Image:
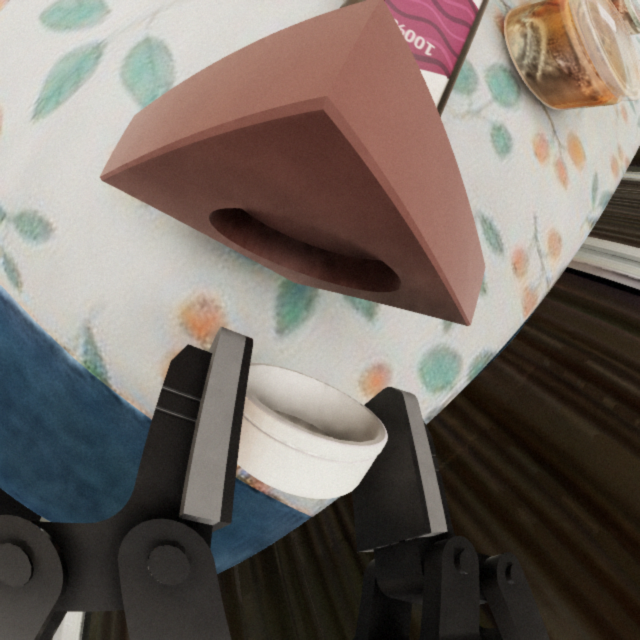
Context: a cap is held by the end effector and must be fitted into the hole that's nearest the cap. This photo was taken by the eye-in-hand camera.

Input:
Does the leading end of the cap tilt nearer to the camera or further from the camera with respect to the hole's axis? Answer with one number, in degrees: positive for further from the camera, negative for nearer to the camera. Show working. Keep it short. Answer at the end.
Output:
If it were straight, the cap would be seen about 100° from end-on
It's seen about 108° from end-on
Its tail end leans 108 - 100 = 8° further from the camera, so its leading end points nearer to the camera
Final answer: -8

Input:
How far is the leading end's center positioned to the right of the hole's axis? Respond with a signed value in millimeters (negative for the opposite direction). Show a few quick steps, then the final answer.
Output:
Leading end at (312, 399), hole at (303, 255)
Gap along the axis ≈ 28.8 mm
Pushed straight in, it lands at (355, 278)
Its miss has a component of 56.7 px to the right
Scale that way ≈ 4.57 px/mm
Offset = 56.7 / 4.57 = 12.4 mm
Final answer: +12.4

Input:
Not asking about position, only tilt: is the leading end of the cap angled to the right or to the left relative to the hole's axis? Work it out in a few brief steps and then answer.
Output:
Leading end at (312, 399)
10 mm back along its center line: (295, 436)
If it were straight, that would be at (298, 439)
The difference has a component of 3.0 px to the left
At about 4.35 px/mm, that's 3.0 / 4.35 = 0.7 mm
Its tail end leans asin(0.7 / 10) = 4° that way, so its leading end points to the right
Final answer: right

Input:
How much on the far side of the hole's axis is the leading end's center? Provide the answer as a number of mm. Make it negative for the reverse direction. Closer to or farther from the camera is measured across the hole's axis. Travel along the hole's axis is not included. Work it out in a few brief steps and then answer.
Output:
Leading end at (312, 399), hole at (303, 255)
Gap along the axis ≈ 28.8 mm
Pushed straight in, it lands at (355, 278)
Its miss has a component of 3.9 px further from the camera
Scale that way ≈ 0.98 px/mm
Offset = 3.9 / 0.98 = 4.0 mm
Final answer: +4.0

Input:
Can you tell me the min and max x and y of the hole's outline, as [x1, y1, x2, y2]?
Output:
[209, 208, 401, 292]

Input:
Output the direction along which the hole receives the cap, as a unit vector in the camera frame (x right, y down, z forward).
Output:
[0.33, -0.94, 0.06]

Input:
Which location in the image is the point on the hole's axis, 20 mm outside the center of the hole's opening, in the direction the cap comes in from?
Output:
(271, 344)

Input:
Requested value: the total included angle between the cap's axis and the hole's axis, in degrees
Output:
9
